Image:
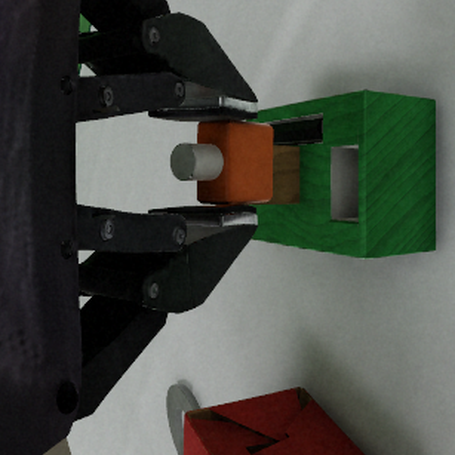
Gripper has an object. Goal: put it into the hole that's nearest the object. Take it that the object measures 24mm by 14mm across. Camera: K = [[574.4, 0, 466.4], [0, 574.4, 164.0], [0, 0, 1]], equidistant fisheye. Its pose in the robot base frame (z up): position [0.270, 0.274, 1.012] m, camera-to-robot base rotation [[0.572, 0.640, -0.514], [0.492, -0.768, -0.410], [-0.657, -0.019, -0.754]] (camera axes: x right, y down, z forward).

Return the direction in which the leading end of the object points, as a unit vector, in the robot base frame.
[-0.36, -0.28, -0.89]

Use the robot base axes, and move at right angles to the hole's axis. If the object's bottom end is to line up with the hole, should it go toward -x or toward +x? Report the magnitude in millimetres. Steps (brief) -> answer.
Move toward the bottom of the picture ≈ 6.5 mm, along [0.64, -0.76, 0.00]
Move further from the camera ≈ -2.3 mm, along [-0.76, -0.64, 0.00]
x: 6.5 × 0.64 + -2.3 × -0.76 = 5.9 mm
Answer: 5.9 mm +x

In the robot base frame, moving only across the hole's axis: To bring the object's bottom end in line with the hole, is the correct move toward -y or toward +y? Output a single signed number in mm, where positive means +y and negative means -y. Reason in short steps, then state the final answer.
Move toward the bottom of the picture ≈ 6.5 mm, along [0.64, -0.76, 0.00]
Move further from the camera ≈ -2.3 mm, along [-0.76, -0.64, 0.00]
y: 6.5 × -0.76 + -2.3 × -0.64 = -3.5 mm
Answer: -3.5

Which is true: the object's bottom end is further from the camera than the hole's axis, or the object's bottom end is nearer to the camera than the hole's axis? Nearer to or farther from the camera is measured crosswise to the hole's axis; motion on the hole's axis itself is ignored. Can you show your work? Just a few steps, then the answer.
Leading end at [258, 162], hole at [342, 183]
Gap along the axis ≈ 32.2 mm
Pushed straight in, it lands at [339, 164]
Its miss has a component of 3.8 px further from the camera
Scale that way ≈ 1.69 px/mm
Offset = 3.8 / 1.69 = 2.2 mm
Answer: further

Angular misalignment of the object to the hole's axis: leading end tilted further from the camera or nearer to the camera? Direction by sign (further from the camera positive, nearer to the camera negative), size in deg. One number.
27

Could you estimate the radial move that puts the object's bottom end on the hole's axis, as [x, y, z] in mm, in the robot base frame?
[5.9, -3.5, 0.0]

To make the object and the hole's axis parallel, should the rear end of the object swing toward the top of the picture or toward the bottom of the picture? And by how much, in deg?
1° up

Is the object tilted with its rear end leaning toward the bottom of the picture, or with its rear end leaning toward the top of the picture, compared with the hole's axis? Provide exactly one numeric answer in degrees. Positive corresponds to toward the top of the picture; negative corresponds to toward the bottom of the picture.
-1

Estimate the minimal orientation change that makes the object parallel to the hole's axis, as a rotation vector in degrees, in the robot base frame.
[17, -21, 0]

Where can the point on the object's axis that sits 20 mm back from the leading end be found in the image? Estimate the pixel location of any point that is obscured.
[219, 162]

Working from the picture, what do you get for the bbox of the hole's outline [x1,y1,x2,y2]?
[329, 143, 357, 222]

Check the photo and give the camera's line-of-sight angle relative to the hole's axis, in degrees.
53

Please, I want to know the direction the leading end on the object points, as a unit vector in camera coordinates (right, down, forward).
[0.24, 0.00, 0.97]

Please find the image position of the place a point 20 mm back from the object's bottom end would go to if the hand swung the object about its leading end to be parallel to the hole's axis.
[200, 161]

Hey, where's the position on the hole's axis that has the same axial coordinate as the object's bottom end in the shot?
[261, 183]
